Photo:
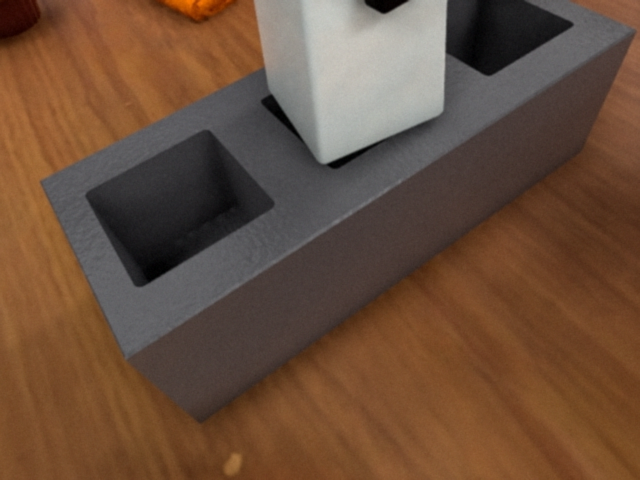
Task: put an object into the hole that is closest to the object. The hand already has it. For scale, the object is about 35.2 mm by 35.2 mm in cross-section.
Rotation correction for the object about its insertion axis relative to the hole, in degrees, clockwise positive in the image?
-10
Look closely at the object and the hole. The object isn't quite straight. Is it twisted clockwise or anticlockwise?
clockwise
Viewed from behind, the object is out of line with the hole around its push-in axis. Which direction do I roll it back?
Counterclockwise
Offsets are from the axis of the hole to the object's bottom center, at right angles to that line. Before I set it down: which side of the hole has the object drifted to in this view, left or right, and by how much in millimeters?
Right, 1.1 millimeters
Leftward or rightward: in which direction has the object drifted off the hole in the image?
Rightward
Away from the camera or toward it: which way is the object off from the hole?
toward
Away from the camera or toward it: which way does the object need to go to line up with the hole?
away
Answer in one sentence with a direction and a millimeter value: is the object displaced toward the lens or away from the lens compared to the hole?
It is displaced 1.4 mm toward the lens.
